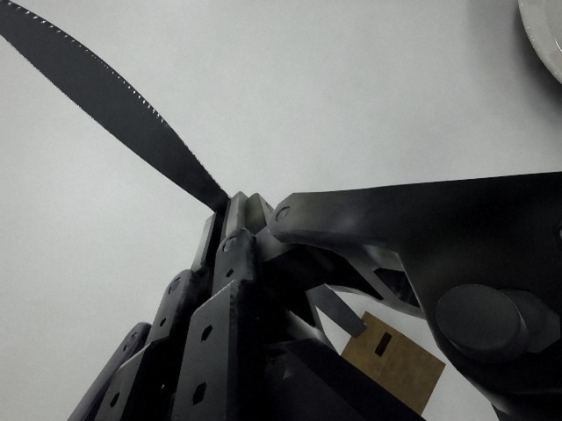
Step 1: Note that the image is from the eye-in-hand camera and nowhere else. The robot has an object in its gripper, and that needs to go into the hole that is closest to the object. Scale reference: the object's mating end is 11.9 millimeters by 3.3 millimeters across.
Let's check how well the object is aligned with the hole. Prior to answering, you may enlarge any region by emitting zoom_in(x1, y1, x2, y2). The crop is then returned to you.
zoom_in(290, 270, 400, 380)
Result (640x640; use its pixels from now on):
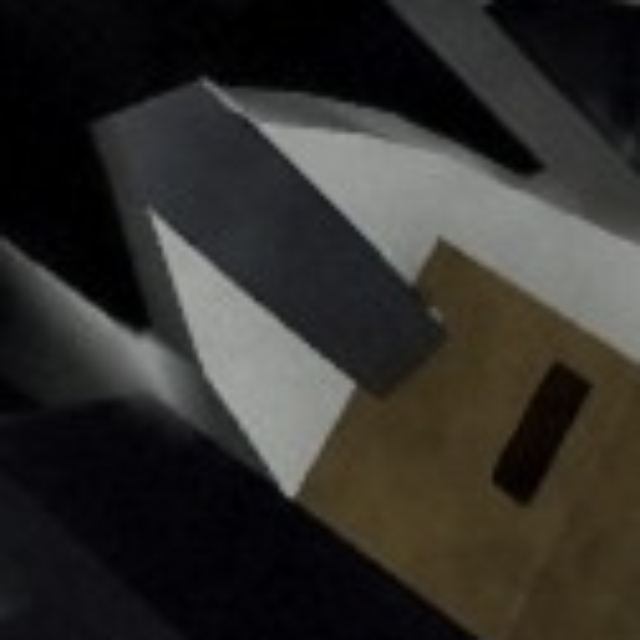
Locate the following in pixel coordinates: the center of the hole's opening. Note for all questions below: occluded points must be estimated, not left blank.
[540, 432]
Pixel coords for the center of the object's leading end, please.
[409, 359]
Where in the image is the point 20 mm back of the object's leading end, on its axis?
[295, 253]
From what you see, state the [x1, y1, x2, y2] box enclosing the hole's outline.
[488, 357, 593, 511]
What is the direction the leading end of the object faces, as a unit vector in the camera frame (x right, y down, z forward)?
[0.66, 0.67, 0.35]
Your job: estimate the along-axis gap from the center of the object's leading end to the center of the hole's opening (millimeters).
12
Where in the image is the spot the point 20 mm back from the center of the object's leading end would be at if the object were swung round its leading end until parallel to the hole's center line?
[286, 281]
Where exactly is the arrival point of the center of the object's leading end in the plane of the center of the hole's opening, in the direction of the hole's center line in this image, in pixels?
[477, 401]
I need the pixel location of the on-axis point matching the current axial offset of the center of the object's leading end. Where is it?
[472, 388]
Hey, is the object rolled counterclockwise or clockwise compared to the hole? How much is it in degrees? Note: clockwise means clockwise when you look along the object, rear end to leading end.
14° clockwise
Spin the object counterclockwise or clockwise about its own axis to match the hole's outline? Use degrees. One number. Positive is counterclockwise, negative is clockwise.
14
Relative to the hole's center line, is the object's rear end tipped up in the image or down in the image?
up
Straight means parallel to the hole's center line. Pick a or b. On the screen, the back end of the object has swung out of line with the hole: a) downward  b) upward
b
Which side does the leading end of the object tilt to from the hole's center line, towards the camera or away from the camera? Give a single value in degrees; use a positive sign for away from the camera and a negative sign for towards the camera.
-2
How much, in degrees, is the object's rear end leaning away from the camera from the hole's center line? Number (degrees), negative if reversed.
2
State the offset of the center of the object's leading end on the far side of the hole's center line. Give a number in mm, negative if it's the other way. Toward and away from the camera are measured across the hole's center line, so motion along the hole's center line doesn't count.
8
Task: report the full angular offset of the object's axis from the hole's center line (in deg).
8
